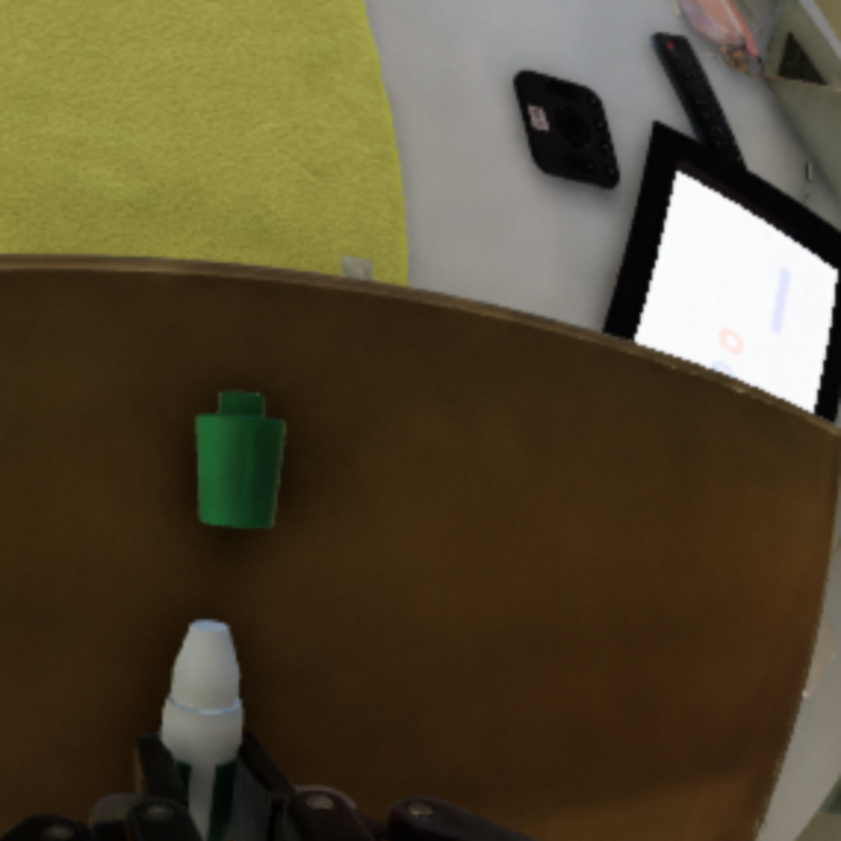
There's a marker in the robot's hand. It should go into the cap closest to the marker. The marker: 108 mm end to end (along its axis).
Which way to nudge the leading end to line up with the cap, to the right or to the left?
right

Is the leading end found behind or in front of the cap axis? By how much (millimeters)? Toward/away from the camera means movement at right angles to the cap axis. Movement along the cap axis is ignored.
Unclear from this view: somewhere between 16.0 mm in front and 10.0 mm behind. A closer look or another angle would help.

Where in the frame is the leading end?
(209, 625)

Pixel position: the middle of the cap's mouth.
(236, 523)

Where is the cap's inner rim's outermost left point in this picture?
(202, 520)

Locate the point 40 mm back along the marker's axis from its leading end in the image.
(195, 793)

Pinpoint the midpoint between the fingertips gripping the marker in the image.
(192, 770)

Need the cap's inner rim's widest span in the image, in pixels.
67 px

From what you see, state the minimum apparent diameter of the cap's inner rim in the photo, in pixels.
7 px

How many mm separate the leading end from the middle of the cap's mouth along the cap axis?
21.1 mm

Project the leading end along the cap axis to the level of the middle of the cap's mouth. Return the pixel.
(216, 526)
